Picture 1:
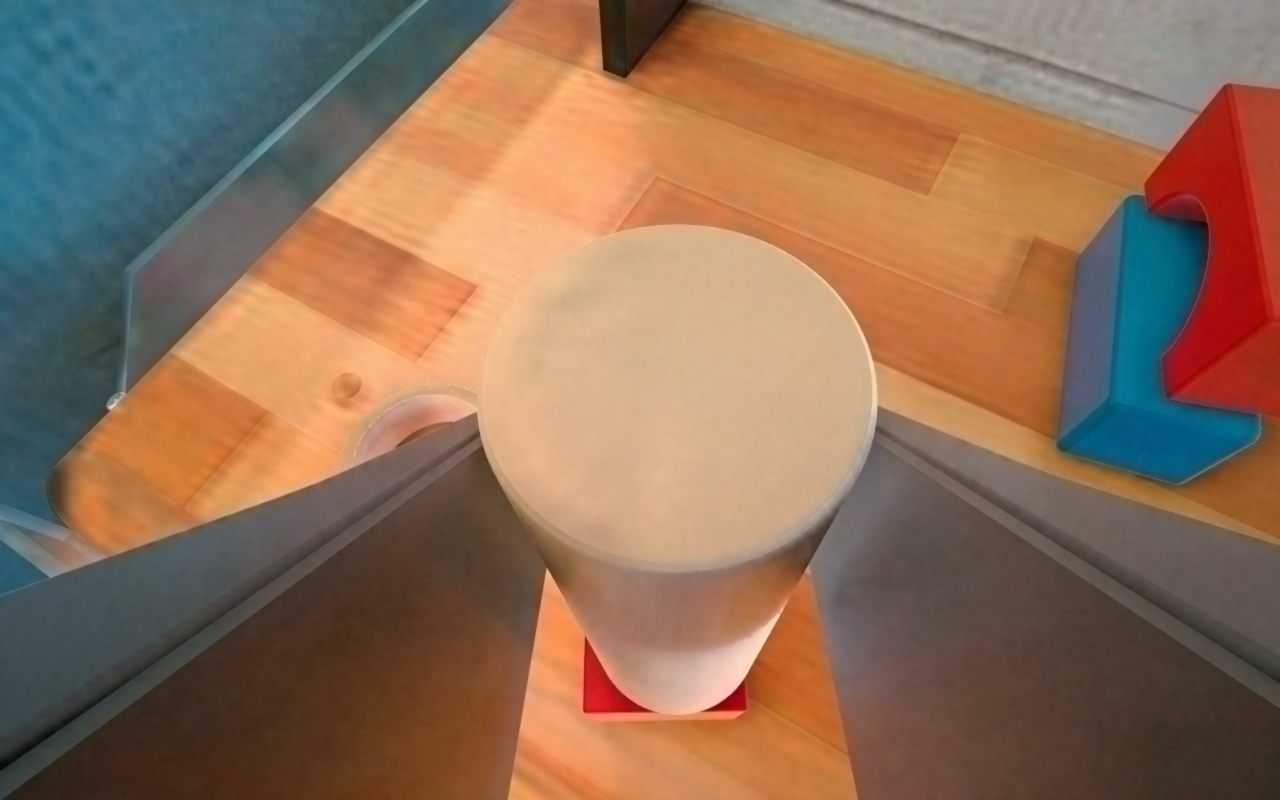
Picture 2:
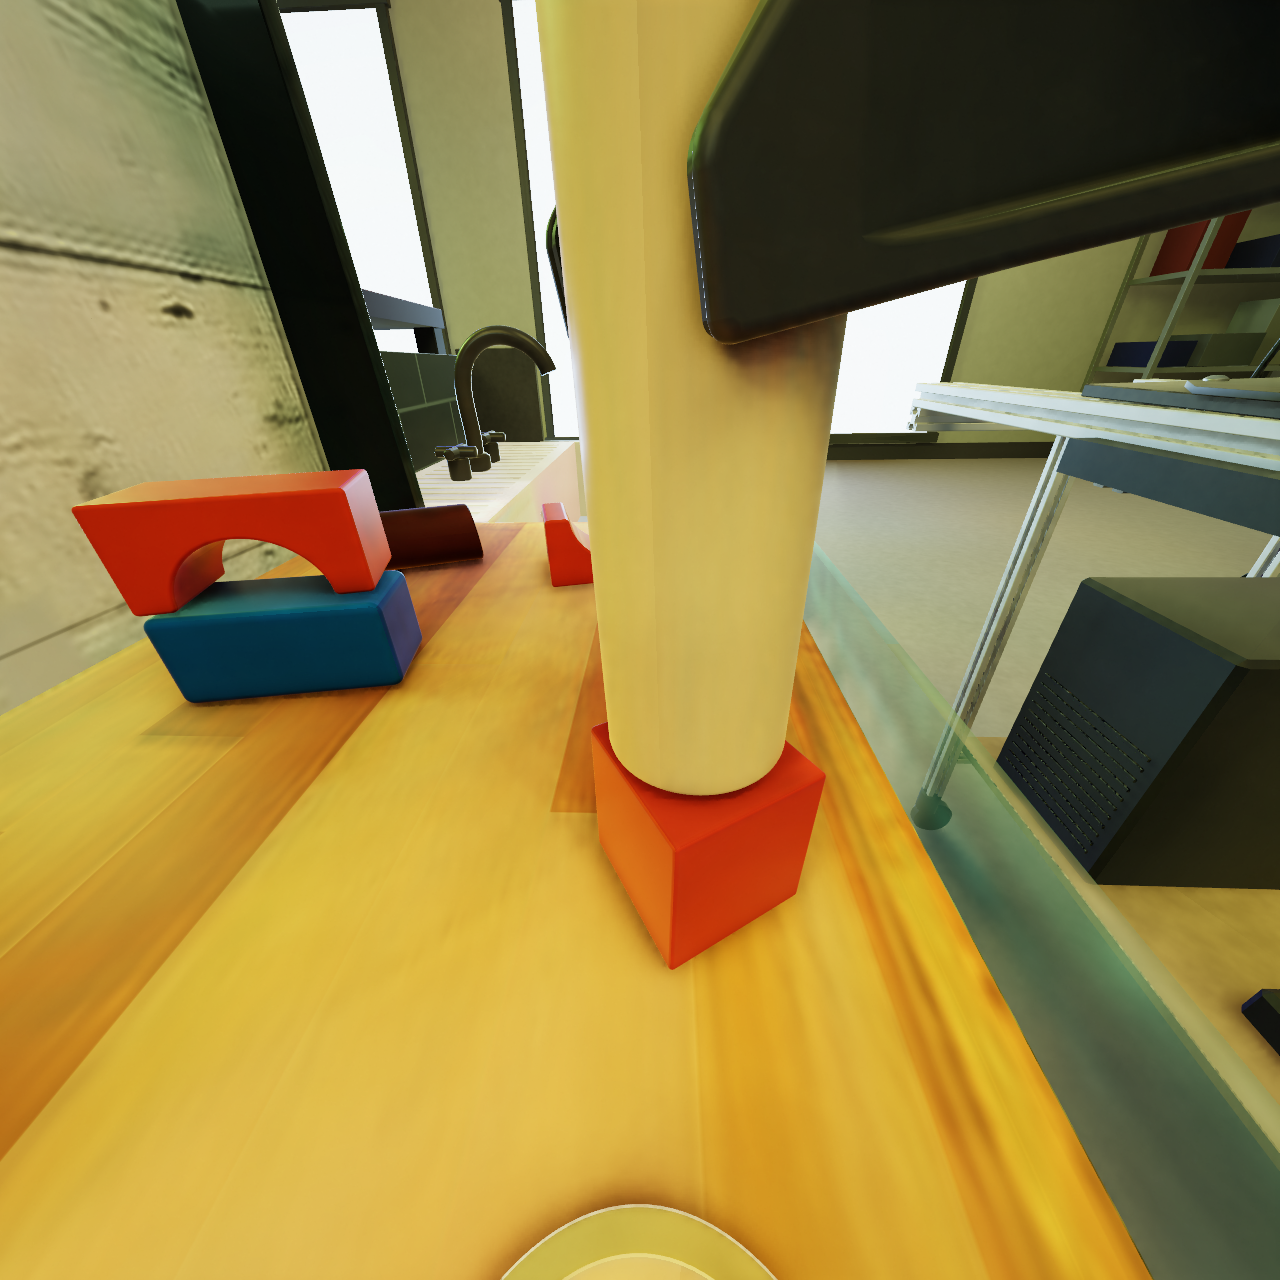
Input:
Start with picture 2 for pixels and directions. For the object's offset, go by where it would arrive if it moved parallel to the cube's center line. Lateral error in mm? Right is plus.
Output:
-1.1 mm

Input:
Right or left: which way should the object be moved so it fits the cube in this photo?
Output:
right

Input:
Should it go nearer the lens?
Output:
Yes
